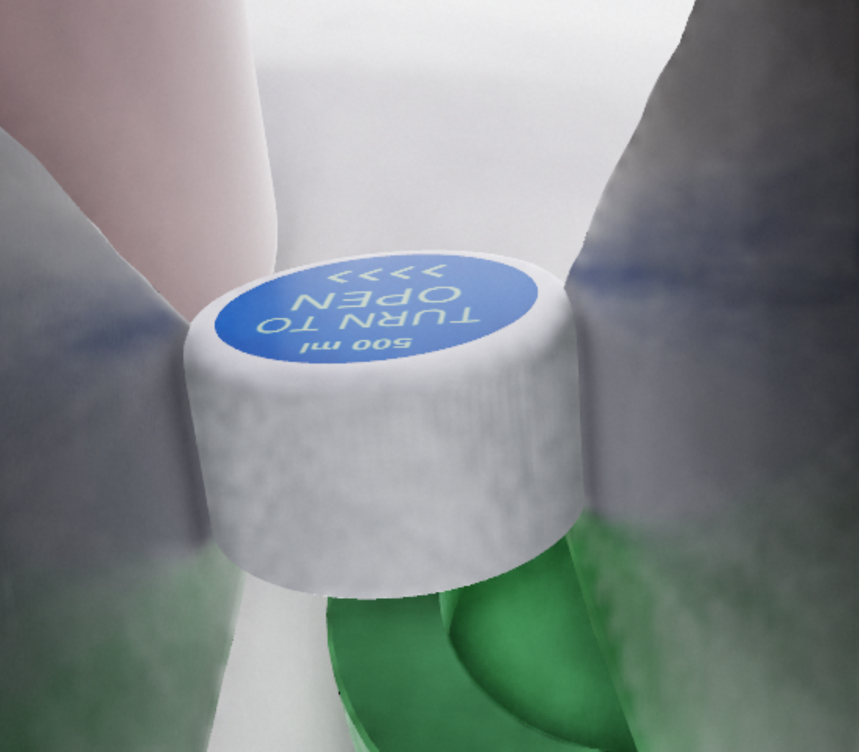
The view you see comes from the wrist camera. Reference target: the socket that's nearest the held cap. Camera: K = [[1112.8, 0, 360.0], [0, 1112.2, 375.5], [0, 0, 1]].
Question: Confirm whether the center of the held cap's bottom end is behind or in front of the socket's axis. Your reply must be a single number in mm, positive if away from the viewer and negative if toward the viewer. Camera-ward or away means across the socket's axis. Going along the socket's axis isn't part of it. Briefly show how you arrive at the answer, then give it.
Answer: Bottom at (396, 493), socket at (614, 587)
Gap along the axis ≈ 17.4 mm
Pushed straight in, it lands at (417, 614)
Its miss has a component of 19.5 px toward the viewer
Scale that way ≈ 9.23 px/mm
Offset = 19.5 / 9.23 = 2.1 mm
Final answer: -2.1
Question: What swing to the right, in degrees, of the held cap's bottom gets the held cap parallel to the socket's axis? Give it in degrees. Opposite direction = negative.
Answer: 0
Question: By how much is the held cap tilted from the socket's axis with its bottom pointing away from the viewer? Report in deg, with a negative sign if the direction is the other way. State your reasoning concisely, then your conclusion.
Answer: If it were straight, the held cap would be seen about 40° from end-on
It's seen about 62° from end-on
Its back end leans 62 - 40 = 22° away from the viewer, so its bottom points toward the viewer
Final answer: -22
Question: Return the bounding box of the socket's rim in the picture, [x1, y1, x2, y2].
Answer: [440, 455, 801, 751]
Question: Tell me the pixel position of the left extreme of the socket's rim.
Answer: (439, 594)
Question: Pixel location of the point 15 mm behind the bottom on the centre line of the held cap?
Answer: (377, 320)
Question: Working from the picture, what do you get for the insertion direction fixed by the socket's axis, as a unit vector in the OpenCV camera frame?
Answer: [0.13, 0.71, 0.69]
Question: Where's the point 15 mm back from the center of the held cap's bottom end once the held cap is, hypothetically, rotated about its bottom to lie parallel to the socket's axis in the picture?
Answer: (373, 360)
